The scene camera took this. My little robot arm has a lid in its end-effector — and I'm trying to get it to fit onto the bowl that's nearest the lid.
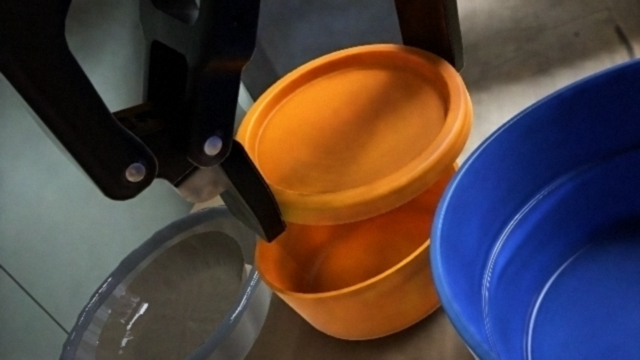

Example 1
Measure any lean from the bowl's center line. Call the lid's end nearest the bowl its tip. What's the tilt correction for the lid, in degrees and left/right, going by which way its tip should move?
6° right
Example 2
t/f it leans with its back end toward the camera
true
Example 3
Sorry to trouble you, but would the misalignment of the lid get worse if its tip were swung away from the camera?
Yes
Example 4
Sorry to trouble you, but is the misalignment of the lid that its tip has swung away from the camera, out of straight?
Yes
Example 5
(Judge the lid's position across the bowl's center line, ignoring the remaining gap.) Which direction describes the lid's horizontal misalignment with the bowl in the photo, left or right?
Right
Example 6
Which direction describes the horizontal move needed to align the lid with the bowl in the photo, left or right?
Left
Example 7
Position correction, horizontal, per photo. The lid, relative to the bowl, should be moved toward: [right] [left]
Left
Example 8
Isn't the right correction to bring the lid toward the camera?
Yes
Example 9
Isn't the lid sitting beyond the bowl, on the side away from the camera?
Yes
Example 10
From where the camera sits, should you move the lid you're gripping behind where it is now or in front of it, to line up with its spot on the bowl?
In front
